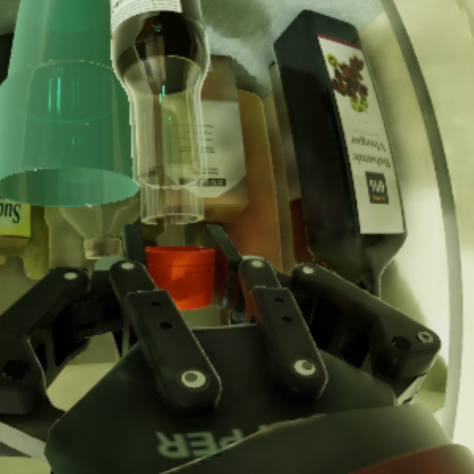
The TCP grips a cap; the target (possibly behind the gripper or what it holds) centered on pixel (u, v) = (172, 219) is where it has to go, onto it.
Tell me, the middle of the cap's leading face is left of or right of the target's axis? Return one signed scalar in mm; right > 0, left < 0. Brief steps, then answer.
Leading end at (176, 248), target at (172, 219)
Gap along the axis ≈ 11.7 mm
Pushed straight on, it lands at (175, 220)
Its miss has a component of 2.4 px right
Scale that way ≈ 2.41 px/mm
Offset = 2.4 / 2.41 = 1.0 mm
Answer: 1.0
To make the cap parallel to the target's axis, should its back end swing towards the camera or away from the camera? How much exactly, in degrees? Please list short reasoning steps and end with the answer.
If it were straight, the cap would be seen about 84° from end-on
It's seen about 94° from end-on
Its back end leans 94 - 84 = 10° away from the camera, so its leading end points towards the camera
Answer: 10° towards
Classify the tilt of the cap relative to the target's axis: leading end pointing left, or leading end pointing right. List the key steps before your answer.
Leading end at (176, 248)
20 mm back along its center line: (175, 296)
If it were straight, that would be at (178, 297)
The difference has a component of 2.4 px left
At about 2.4 px/mm, that's 2.4 / 2.4 = 1.0 mm
Its back end leans asin(1.0 / 20) = 3° that way, so its leading end points right
Answer: right
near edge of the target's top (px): (172, 213)
